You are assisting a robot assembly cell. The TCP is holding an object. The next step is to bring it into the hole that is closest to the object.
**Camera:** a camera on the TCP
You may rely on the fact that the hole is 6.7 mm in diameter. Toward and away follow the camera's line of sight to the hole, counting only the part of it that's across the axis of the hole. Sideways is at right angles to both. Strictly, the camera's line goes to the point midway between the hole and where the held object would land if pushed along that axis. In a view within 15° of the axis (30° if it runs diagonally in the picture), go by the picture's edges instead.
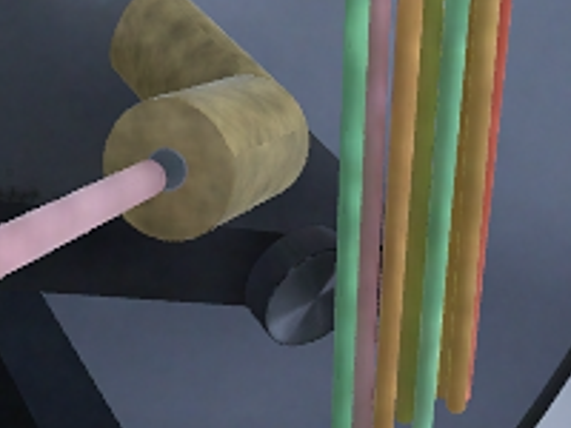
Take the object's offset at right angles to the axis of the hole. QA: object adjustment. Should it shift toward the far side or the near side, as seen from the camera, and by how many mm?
Near side, 3 mm
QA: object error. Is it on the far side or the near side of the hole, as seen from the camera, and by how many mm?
Far side, 3 mm
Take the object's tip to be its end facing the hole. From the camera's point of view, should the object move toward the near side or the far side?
Toward the near side.
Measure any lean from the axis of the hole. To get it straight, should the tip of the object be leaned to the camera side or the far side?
Lean it 5° to the camera side.
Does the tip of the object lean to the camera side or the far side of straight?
It leans to the far side, by 5°.
